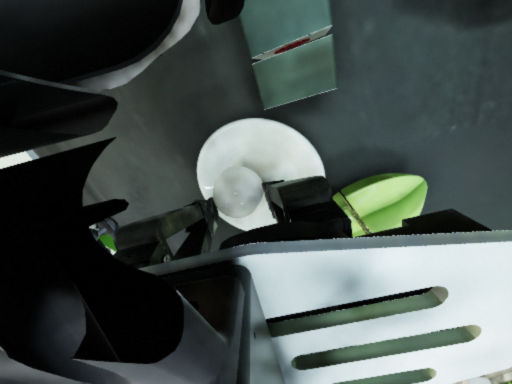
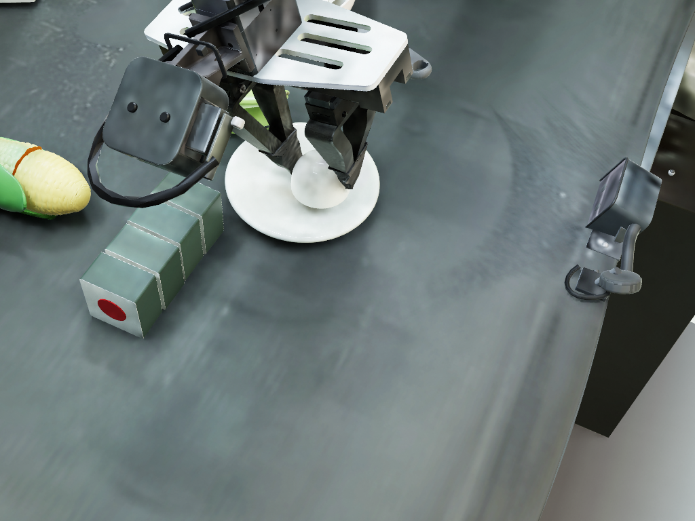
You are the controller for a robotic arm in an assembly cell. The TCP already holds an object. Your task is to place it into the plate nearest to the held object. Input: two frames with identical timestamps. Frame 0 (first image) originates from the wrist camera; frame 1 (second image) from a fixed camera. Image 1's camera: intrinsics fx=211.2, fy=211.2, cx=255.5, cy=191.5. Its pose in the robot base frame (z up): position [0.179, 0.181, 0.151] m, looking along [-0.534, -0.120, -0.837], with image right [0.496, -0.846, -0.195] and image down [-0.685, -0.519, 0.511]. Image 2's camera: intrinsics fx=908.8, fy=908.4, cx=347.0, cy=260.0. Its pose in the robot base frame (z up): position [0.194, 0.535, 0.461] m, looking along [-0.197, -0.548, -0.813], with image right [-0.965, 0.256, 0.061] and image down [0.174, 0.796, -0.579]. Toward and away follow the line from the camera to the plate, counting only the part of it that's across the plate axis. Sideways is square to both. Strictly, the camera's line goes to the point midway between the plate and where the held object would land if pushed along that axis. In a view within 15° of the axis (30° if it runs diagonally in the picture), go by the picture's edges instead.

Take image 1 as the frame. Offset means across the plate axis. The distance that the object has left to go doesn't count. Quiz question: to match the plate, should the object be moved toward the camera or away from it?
Toward it
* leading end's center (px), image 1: (240, 187)
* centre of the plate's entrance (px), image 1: (256, 185)
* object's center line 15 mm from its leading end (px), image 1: (235, 198)
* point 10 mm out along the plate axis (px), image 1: (254, 192)
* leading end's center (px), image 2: (320, 186)
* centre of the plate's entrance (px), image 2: (303, 178)
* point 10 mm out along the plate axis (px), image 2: (303, 168)
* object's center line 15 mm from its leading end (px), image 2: (321, 170)
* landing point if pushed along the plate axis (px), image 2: (320, 188)
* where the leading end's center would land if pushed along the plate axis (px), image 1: (240, 186)

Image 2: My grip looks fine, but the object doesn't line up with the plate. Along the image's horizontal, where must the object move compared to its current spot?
To the left of it.
